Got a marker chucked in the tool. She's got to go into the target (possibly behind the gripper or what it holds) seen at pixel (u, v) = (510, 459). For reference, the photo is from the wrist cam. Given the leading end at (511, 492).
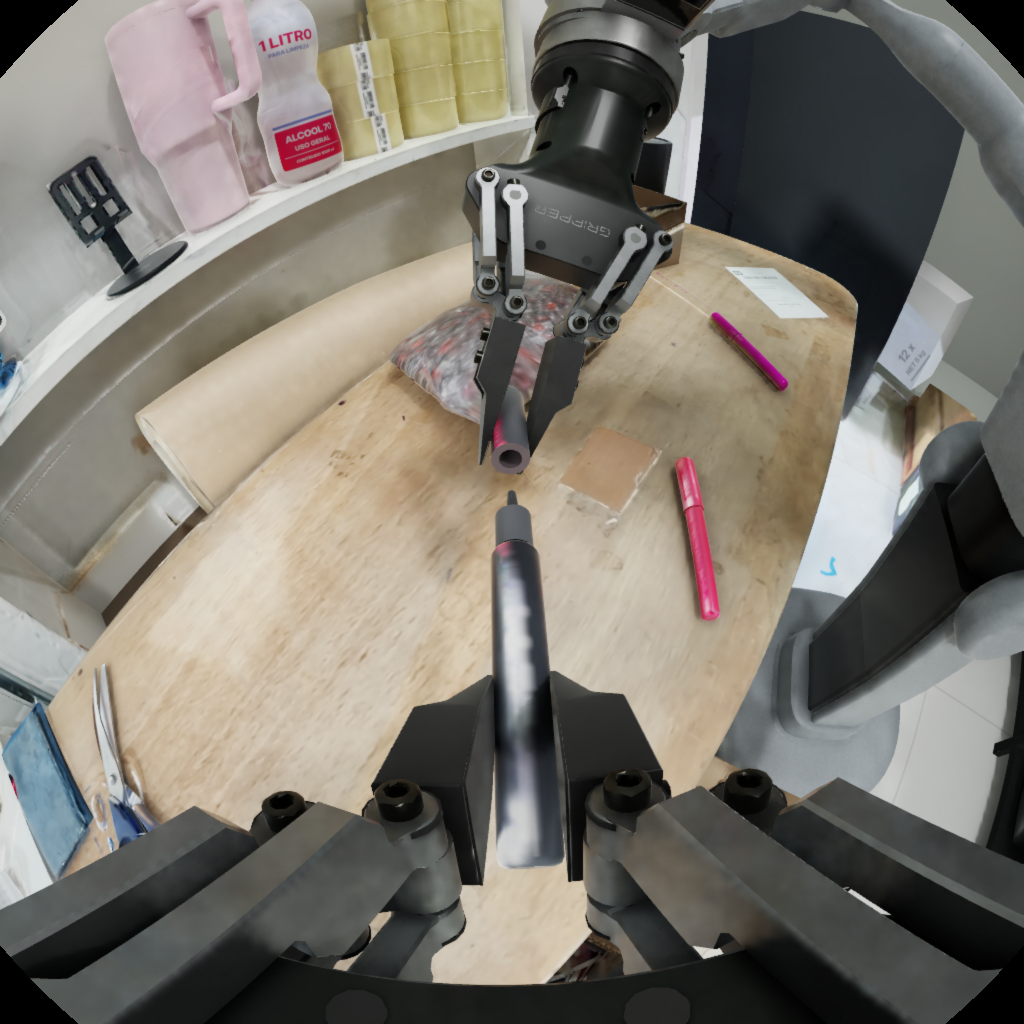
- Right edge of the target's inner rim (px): (522, 458)
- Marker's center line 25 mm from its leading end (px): (514, 546)
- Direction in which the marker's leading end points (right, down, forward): [-0.03, -0.68, 0.73]
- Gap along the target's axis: 2.51 cm
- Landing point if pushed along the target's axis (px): (509, 449)

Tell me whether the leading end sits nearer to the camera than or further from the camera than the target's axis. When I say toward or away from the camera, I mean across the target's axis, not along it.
Nearer

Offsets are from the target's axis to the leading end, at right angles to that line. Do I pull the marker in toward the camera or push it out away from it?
Push it out away from the camera, 4.5 mm.

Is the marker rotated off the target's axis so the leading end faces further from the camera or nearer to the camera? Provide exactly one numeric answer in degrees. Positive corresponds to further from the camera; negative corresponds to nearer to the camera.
1
